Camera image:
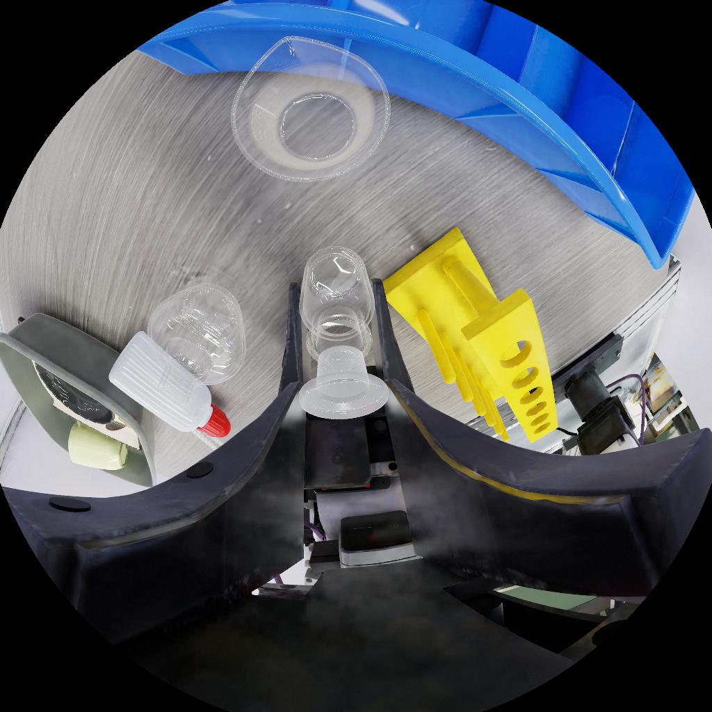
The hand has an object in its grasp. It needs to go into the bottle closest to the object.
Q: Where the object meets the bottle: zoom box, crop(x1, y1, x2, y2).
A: crop(260, 270, 400, 410)
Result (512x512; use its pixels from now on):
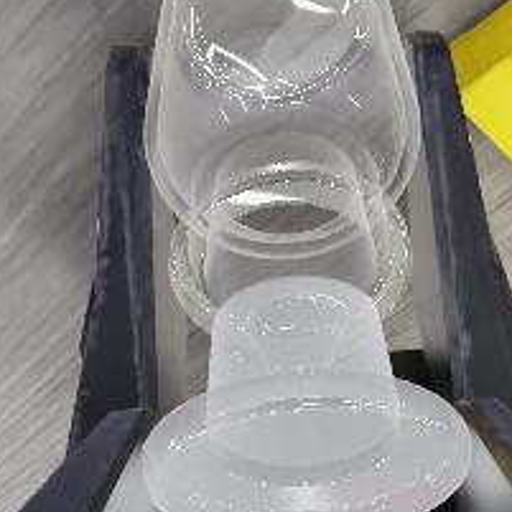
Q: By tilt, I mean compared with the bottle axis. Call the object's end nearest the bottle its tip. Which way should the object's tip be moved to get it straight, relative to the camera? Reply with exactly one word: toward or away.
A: away
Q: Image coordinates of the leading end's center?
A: [296, 326]
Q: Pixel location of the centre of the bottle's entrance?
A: [291, 274]
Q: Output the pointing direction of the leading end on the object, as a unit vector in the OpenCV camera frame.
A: [-0.09, -0.81, 0.58]
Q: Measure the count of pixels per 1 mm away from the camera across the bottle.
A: 5.4
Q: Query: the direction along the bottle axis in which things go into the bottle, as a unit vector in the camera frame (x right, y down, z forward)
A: [-0.09, -0.70, 0.70]
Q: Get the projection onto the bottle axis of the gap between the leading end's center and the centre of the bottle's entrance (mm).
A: 10 mm
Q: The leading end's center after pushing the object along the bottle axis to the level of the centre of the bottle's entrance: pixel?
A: [292, 275]
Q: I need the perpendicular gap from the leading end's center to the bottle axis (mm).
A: 0 mm
